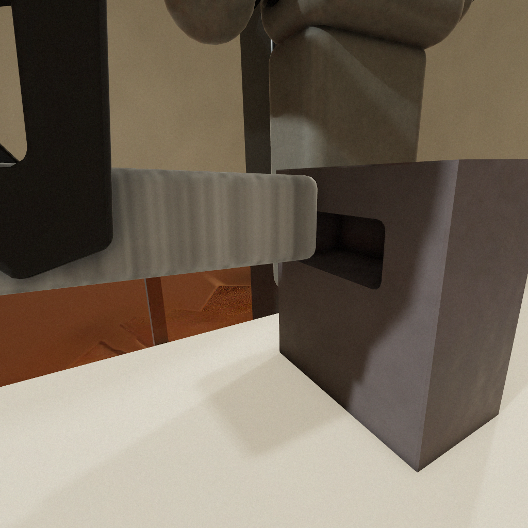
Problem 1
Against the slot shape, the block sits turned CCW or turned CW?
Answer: CCW

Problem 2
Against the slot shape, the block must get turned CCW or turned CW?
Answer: CW

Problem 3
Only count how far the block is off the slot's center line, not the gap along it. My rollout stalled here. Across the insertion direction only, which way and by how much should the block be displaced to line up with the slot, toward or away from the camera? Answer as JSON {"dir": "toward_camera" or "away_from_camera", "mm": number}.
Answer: {"dir": "away_from_camera", "mm": 2.7}

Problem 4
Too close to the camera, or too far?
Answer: Too close.

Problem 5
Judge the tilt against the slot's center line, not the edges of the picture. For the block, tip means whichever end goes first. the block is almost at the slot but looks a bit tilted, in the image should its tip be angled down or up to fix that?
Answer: its tip should be angled up.

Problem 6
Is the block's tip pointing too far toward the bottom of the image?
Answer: Yes

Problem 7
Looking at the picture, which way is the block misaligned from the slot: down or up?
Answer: Up
